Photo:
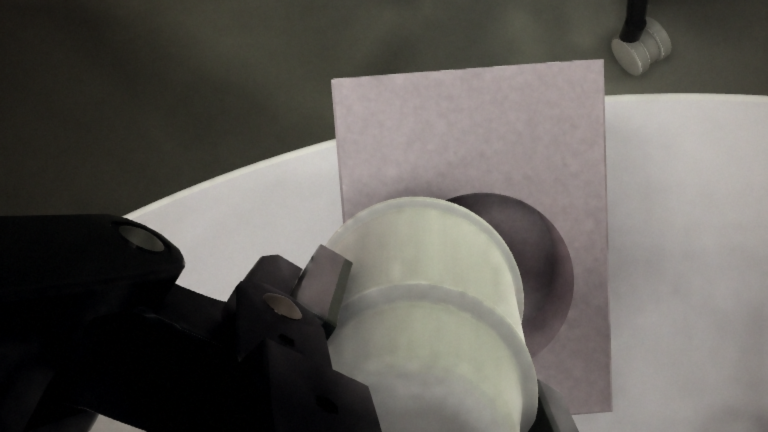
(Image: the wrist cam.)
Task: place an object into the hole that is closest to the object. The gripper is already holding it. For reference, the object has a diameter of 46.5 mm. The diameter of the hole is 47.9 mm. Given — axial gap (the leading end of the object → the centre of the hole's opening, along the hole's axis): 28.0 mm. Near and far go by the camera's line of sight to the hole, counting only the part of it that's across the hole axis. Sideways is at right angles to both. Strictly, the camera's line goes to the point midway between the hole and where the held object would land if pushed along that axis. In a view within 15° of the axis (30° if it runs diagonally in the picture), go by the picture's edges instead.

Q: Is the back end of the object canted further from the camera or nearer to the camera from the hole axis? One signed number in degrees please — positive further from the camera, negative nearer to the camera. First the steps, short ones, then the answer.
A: Leading end at (415, 300)
50 mm back along its center line: (415, 396)
If it were straight, that would be at (437, 387)
The difference has a component of 0.4 px further from the camera
At about 5.94 px/mm, that's 0.4 / 5.94 = 0.1 mm
Its back end leans asin(0.1 / 50) = 0° that way
Final answer: 0
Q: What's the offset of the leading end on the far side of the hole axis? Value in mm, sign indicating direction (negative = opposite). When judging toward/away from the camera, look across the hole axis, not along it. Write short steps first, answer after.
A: Leading end at (415, 300), hole at (480, 285)
Gap along the axis ≈ 28.0 mm
Pushed straight in, it lands at (408, 269)
Its miss has a component of 42.4 px nearer to the camera
Scale that way ≈ 3.82 px/mm
Offset = 42.4 / 3.82 = 11.1 mm
Final answer: -11.1
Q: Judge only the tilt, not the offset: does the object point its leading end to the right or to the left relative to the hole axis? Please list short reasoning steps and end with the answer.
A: Leading end at (415, 300)
50 mm back along its center line: (415, 396)
If it were straight, that would be at (437, 387)
The difference has a component of 23.7 px to the left
At about 6.26 px/mm, that's 23.7 / 6.26 = 3.8 mm
Its back end leans asin(3.8 / 50) = 4° that way, so its leading end points to the right
Final answer: right
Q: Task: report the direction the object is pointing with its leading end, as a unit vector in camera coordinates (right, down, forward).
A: [0.04, -0.21, 0.98]
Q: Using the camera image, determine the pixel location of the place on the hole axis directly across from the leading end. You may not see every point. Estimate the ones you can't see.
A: (499, 318)
